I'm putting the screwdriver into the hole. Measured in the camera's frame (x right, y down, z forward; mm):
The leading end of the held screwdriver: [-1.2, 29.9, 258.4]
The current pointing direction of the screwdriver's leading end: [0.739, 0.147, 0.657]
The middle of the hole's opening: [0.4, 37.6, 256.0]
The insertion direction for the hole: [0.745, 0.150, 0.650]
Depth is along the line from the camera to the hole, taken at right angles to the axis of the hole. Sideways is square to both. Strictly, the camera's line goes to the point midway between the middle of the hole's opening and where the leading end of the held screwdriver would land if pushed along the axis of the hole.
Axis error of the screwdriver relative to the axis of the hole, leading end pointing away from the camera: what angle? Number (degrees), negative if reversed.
1
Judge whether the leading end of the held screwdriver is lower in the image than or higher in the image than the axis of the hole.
higher
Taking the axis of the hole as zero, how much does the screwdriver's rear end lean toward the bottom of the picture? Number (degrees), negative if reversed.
0
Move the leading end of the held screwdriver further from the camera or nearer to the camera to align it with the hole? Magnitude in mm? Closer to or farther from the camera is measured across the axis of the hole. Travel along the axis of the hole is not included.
nearer, 2.5 mm
